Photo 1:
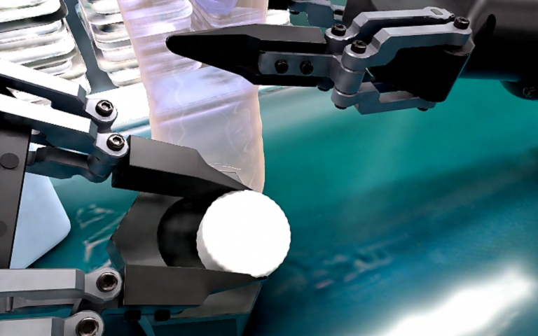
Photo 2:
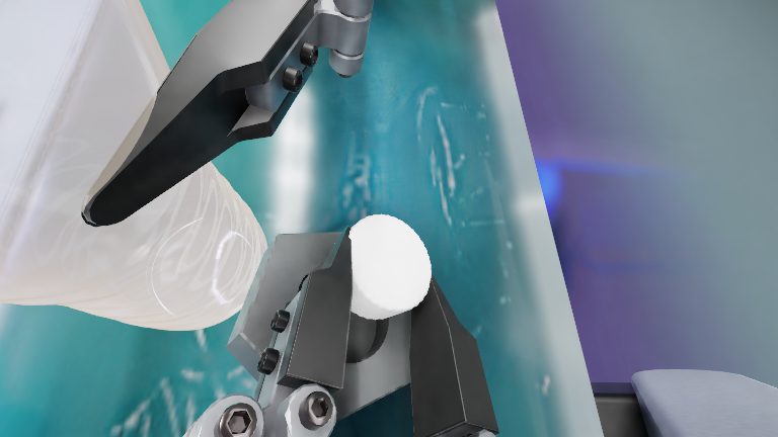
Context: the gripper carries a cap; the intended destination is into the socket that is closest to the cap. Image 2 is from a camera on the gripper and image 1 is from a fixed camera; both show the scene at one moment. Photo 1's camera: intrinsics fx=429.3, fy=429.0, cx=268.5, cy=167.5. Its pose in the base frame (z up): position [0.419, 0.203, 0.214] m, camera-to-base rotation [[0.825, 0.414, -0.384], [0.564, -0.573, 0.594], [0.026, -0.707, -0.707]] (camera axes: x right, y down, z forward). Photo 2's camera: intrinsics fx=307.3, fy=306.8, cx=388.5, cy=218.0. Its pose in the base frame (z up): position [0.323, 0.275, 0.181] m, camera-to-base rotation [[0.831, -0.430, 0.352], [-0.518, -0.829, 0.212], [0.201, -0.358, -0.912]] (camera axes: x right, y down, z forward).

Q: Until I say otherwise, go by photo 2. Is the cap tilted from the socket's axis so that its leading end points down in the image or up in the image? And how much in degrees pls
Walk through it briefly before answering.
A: Leading end at (372, 271)
10 mm back along its center line: (385, 263)
If it were straight, that would be at (386, 260)
The difference has a component of 2.0 px down in the image
At about 2.7 px/mm, that's 2.0 / 2.7 = 0.7 mm
Its back end leans asin(0.7 / 10) = 4° that way, so its leading end points up in the image
So: Up, 4°
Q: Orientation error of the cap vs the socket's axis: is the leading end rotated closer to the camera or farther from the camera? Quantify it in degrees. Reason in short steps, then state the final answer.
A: If it were straight, the cap would be seen about 43° from end-on
It's seen about 36° from end-on
Its back end leans 43 - 36 = 7° closer to the camera, so its leading end points farther from the camera
So: Farther, 7°
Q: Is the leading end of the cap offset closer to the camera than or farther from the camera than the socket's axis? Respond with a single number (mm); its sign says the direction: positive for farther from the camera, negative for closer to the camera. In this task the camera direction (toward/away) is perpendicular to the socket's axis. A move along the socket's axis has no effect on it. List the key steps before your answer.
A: Photo 2: leading end at (372, 271), socket at (346, 307)
Photo 1: leading end at (239, 242), socket at (202, 237)
Let g be the gap along the axis, d the offset away from photo 2's camera, and s the offset downward in photo 2
s ≈ -5.3 mm
In photo 2 it looks 15.4 mm out along the axis: 0.58 g + 0.81 d + 0.03 s = 15.4
In photo 1 it looks 12.2 mm across the axis (down is positive): 0.99 d + 0.14 s = 12.2
Solving: g = 8.6 mm, d = 13.1 mm
So: 13.1
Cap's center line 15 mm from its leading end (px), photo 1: (248, 231)
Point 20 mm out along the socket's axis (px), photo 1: (217, 223)
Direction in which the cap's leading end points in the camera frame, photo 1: [-0.29, 0.44, 0.85]
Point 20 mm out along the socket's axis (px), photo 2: (376, 286)
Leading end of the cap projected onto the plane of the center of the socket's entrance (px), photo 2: (360, 280)
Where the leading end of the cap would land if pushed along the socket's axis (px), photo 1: (232, 247)
